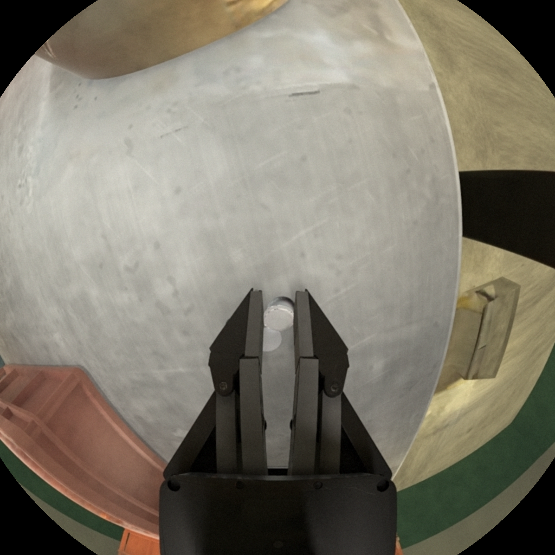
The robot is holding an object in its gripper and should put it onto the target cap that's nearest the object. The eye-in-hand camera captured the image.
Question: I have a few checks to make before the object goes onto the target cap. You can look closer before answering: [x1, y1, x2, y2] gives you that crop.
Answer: [240, 260, 340, 360]
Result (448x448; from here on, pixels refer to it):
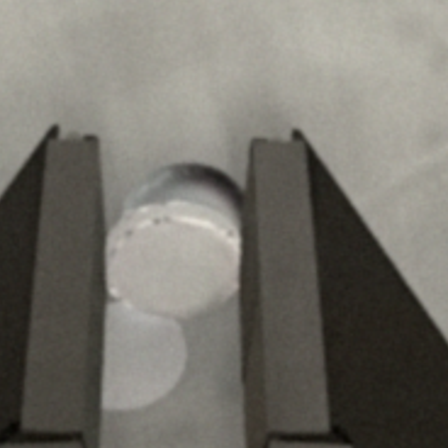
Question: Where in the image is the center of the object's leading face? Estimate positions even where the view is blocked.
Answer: (173, 257)
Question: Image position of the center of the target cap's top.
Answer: (187, 230)
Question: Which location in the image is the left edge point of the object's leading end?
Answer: (102, 263)
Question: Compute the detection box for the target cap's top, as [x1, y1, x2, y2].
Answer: [121, 169, 254, 287]
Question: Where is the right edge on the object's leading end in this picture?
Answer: (244, 250)
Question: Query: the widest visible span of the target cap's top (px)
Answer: 133
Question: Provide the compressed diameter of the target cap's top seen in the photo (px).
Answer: 117
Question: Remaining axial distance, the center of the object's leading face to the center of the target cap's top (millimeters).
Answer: 10.9 mm
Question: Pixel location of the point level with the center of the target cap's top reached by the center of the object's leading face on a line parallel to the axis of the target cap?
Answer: (169, 221)
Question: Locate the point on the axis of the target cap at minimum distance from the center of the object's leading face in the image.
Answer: (192, 267)
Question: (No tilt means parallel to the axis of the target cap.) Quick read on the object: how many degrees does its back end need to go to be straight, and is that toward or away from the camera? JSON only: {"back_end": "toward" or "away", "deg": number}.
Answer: {"back_end": "toward", "deg": 12}
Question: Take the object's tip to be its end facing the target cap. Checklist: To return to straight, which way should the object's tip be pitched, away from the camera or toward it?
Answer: The tip should be pitched 12° away from the camera.
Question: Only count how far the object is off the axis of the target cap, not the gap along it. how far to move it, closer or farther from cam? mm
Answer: farther, 1.8 mm
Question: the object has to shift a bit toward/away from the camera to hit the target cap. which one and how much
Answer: away, 1.8 mm
